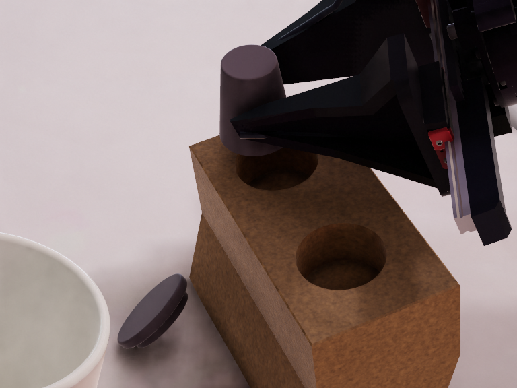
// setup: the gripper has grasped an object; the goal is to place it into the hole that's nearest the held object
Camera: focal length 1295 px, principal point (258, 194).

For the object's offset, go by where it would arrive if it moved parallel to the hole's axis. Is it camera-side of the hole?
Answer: No.
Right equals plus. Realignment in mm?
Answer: 6.1 mm
